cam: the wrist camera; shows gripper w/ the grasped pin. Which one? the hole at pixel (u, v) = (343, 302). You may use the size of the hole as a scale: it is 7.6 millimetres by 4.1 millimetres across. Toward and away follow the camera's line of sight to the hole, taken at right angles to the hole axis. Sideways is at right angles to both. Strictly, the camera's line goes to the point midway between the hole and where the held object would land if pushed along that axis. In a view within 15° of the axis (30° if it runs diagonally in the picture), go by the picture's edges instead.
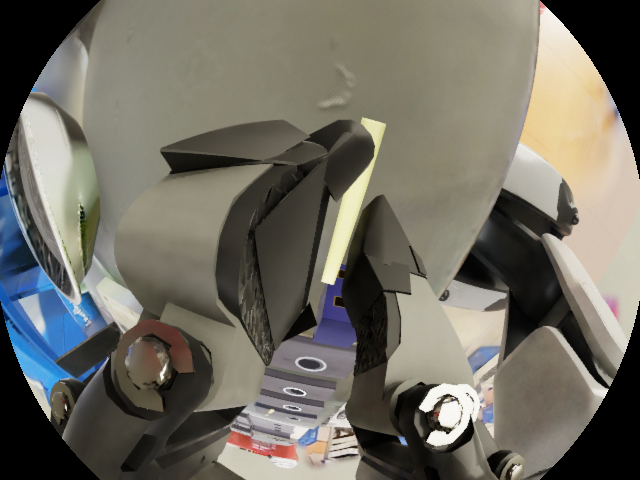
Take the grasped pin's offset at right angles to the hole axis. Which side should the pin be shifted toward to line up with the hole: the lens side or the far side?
the lens side
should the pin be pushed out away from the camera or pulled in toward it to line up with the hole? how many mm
pulled in toward the camera, 5.0 mm
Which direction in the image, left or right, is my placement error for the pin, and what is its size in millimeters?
Left, 9.7 mm
